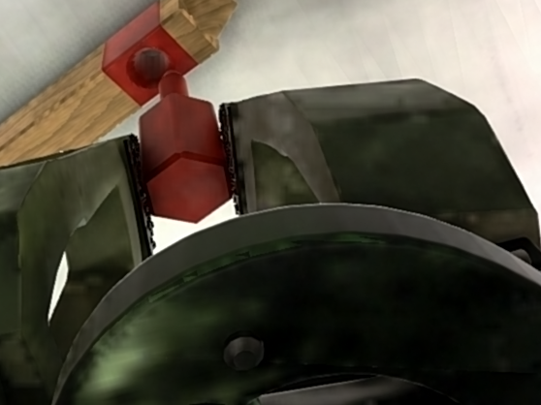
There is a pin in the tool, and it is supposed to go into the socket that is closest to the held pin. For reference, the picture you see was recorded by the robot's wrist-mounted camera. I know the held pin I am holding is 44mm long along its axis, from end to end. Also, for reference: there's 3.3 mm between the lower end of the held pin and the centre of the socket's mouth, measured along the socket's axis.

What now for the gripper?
Swing the pin's back end 4° left, pivoting on its leading end. Move the pin 5 mm left. Then push it straight in.
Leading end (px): [171, 74]
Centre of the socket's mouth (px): [151, 68]
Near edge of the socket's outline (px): [150, 48]
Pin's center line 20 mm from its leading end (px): [178, 120]
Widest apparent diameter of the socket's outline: 45 px
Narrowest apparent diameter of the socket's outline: 38 px
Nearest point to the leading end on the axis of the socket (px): [150, 74]
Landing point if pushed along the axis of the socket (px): [171, 67]
